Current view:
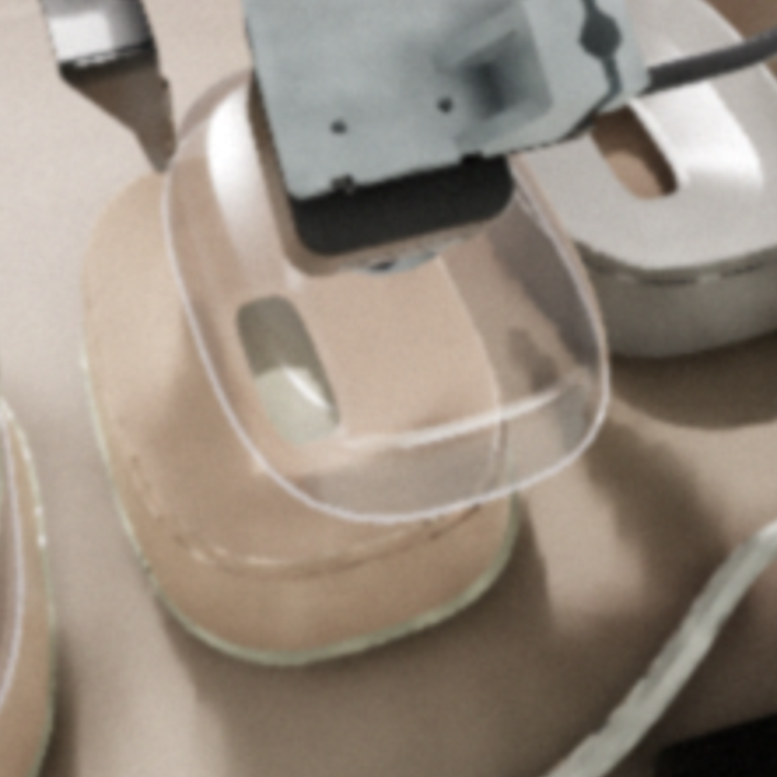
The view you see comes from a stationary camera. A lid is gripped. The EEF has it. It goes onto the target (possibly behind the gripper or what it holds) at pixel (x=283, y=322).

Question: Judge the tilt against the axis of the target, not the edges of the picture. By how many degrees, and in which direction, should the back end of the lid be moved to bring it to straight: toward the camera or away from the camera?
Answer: 3.7°, away from the camera
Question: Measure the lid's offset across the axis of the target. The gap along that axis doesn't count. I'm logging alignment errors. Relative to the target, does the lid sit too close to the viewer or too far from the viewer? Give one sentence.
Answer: It sits too far from the viewer.
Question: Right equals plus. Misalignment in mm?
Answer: 23.3 mm
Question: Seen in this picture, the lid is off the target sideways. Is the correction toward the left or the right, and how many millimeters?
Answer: Toward the left, 23.3 mm
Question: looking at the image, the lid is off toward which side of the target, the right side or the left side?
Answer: the right side
